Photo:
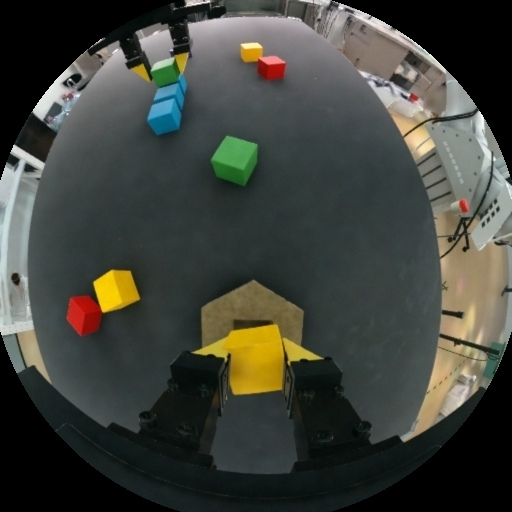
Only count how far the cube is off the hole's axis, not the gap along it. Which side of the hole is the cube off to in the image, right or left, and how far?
Right, 3.8 mm
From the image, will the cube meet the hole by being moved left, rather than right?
Yes
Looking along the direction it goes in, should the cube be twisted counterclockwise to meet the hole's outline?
No.
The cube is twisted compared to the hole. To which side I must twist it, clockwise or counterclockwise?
Clockwise
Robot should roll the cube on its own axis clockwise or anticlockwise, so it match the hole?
clockwise
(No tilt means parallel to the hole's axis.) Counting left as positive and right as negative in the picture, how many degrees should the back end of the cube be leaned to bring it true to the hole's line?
-3.7°
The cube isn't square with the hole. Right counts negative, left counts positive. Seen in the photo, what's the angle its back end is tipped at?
3.7°
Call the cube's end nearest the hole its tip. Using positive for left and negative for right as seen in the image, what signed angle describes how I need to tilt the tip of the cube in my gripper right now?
3.7°
